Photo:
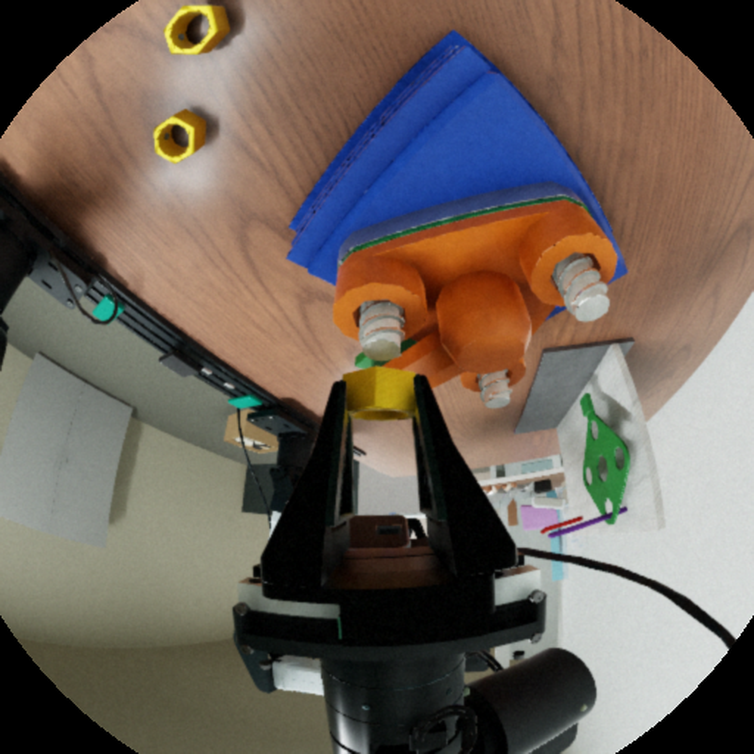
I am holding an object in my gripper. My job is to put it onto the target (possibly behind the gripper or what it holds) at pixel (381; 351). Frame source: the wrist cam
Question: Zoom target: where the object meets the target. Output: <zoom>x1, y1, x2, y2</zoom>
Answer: <zoom>290, 300, 440, 450</zoom>
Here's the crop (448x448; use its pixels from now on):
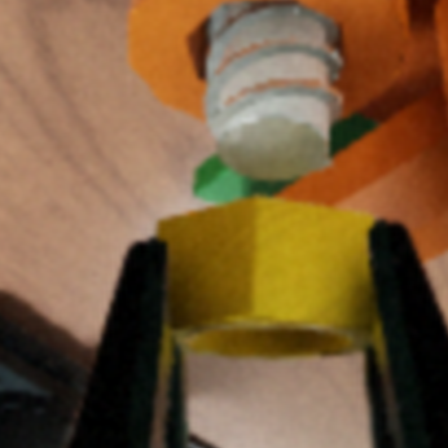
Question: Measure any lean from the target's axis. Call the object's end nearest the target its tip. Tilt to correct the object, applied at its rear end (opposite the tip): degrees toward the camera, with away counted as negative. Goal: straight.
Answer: 11.9°
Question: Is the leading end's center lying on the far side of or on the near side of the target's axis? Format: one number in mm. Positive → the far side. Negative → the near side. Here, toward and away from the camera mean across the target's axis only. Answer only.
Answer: 8
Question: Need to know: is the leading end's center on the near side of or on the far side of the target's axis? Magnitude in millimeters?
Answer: 8 mm to the far side
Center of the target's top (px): (273, 151)
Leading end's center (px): (270, 233)
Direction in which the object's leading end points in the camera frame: [0.01, -0.95, 0.30]
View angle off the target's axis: 55.9 degrees
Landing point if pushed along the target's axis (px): (270, 181)
